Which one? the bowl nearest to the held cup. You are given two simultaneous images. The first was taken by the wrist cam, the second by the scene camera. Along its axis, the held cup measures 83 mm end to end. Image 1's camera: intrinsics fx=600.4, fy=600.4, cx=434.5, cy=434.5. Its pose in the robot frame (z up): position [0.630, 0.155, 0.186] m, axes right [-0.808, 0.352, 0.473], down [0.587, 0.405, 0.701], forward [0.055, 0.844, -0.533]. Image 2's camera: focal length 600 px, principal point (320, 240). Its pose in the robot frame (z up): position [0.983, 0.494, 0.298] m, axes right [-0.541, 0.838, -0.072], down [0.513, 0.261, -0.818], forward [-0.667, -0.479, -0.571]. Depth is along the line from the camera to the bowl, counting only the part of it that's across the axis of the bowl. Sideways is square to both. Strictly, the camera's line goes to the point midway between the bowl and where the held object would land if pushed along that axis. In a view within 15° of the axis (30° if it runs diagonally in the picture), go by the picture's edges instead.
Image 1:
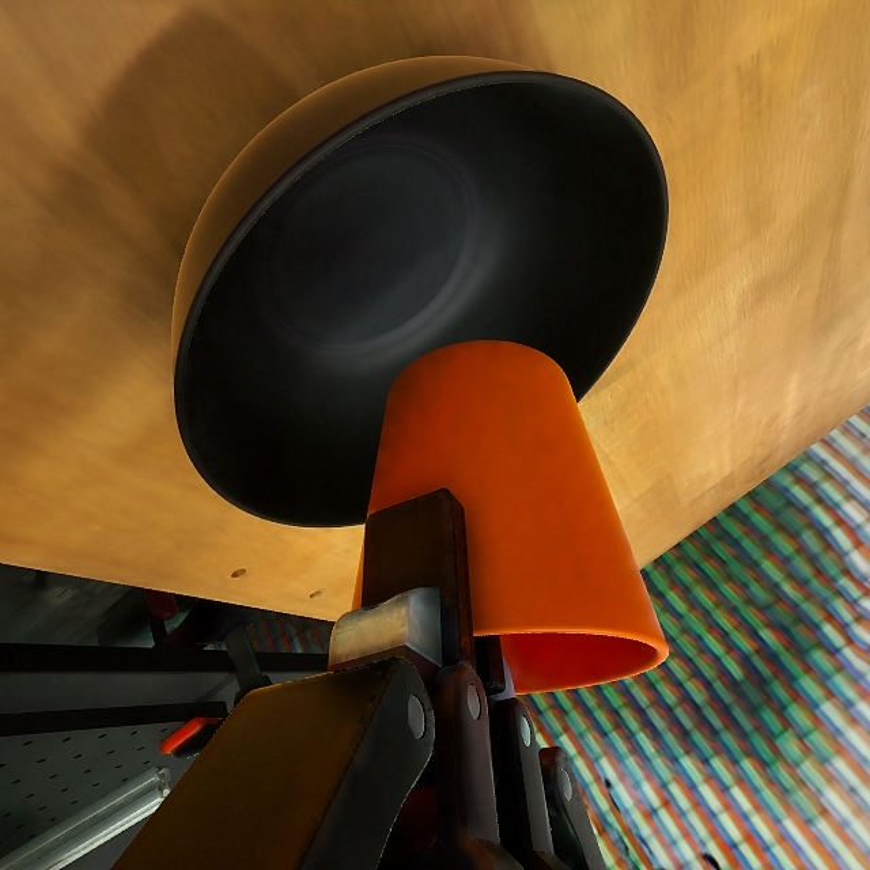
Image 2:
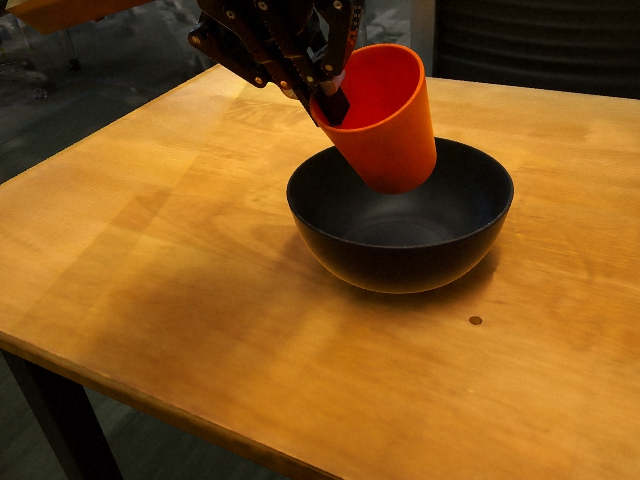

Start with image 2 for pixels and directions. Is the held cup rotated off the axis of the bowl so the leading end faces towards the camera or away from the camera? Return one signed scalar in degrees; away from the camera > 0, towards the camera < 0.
22
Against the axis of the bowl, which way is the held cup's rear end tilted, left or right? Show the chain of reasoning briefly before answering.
Leading end at (400, 166)
50 mm back along its center line: (380, 121)
If it were straight, that would be at (400, 103)
The difference has a component of 20.1 px left
At about 1.45 px/mm, that's 20.1 / 1.45 = 13.9 mm
Its rear end leans asin(13.9 / 50) = 16° that way, so its leading end points right
=> left
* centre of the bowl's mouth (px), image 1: (452, 361)
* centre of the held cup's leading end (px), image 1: (477, 393)
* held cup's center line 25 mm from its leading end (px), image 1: (483, 462)
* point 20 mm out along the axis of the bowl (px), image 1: (484, 402)
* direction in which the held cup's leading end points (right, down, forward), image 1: [-0.04, -0.85, 0.53]
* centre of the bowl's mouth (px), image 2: (397, 182)
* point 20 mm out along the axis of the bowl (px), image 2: (397, 159)
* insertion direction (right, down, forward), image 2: [0.07, 0.82, 0.57]
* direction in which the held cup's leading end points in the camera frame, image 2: [0.38, 0.53, 0.76]
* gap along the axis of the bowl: 14.2 mm
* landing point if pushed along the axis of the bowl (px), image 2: (400, 182)
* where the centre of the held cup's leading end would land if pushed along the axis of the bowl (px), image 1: (455, 364)
